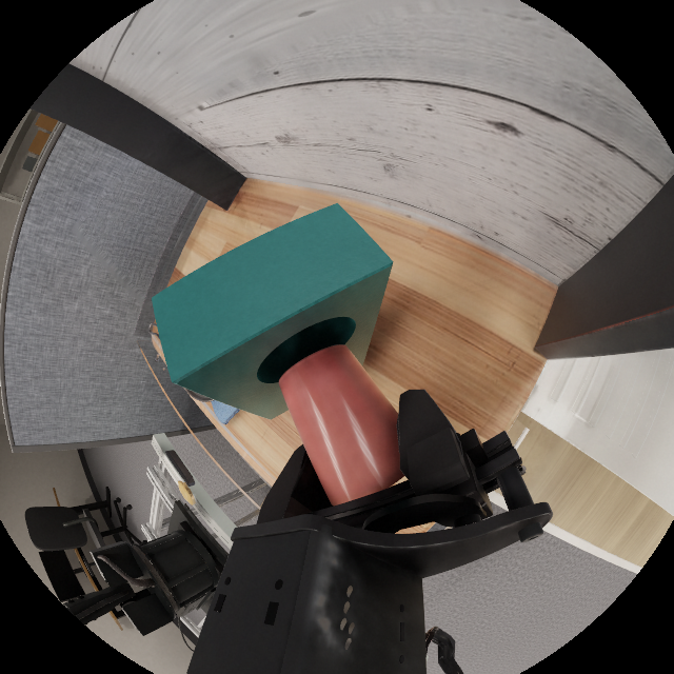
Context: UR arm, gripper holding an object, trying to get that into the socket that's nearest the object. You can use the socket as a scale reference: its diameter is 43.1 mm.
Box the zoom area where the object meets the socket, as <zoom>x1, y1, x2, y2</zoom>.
<zoom>190, 320, 420, 550</zoom>
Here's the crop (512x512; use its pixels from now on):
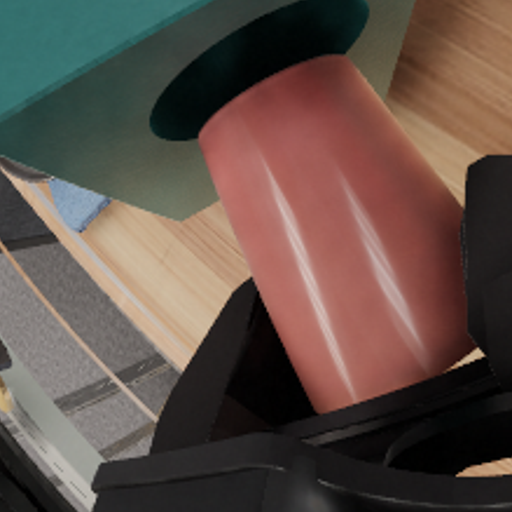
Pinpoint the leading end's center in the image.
[274, 101]
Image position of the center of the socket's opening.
[263, 74]
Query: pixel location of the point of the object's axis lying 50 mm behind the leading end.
[410, 336]
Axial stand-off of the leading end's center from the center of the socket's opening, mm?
2.3 mm
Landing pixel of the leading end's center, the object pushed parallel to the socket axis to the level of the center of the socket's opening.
[268, 92]
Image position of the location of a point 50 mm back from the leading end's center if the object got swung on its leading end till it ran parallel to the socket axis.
[418, 332]
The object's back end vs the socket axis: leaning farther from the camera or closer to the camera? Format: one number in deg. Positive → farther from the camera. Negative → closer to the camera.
1
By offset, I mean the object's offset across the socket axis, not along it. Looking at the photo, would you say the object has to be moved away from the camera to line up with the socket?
No
